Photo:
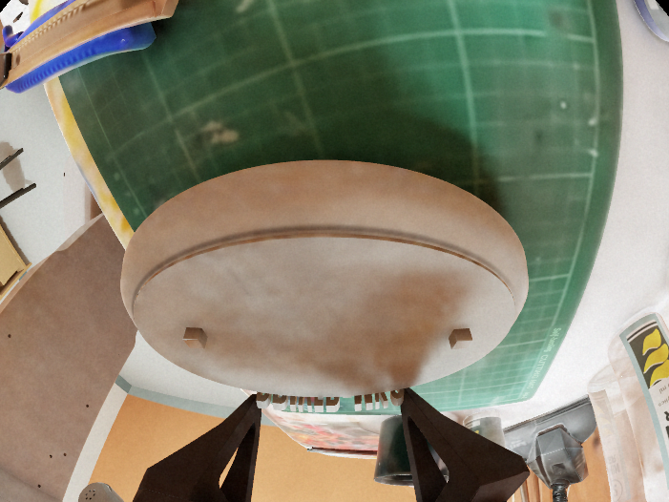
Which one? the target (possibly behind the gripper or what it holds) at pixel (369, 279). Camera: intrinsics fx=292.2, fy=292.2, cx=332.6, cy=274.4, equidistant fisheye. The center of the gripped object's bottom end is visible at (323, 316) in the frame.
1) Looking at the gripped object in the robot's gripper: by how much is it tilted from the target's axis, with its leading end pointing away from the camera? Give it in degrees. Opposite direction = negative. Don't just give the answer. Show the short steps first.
Leading end at (323, 316)
10 mm back along its center line: (323, 341)
If it were straight, that would be at (318, 338)
The difference has a component of 1.8 px away from the camera
At about 1.69 px/mm, that's 1.8 / 1.69 = 1.1 mm
Its tail end leans asin(1.1 / 10) = 6° that way, so its leading end points toward the camera
Answer: -6
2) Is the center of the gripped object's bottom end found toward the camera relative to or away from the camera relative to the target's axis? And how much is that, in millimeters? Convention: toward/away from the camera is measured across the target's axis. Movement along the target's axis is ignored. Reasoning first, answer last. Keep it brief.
Leading end at (323, 316), target at (369, 279)
Gap along the axis ≈ 25.5 mm
Pushed straight on, it lands at (333, 270)
Its miss has a component of 3.1 px toward the camera
Scale that way ≈ 1.77 px/mm
Offset = 3.1 / 1.77 = 1.8 mm
Answer: Toward, 1.8 mm
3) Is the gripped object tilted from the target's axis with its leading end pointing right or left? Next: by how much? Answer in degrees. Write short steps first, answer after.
Leading end at (323, 316)
10 mm back along its center line: (323, 341)
If it were straight, that would be at (318, 338)
The difference has a component of 4.9 px right
At about 2.95 px/mm, that's 4.9 / 2.95 = 1.7 mm
Its tail end leans asin(1.7 / 10) = 10° that way, so its leading end points left
Answer: Left, 10°
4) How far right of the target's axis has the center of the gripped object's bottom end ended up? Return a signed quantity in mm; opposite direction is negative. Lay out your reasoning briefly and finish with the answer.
Leading end at (323, 316), target at (369, 279)
Gap along the axis ≈ 25.5 mm
Pushed straight on, it lands at (333, 270)
Its miss has a component of 36.7 px left
Scale that way ≈ 2.37 px/mm
Offset = 36.7 / 2.37 = 15.5 mm
Answer: -15.5
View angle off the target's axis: 42°
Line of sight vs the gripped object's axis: 56°
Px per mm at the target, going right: 2.3
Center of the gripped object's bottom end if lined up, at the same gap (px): (365, 326)
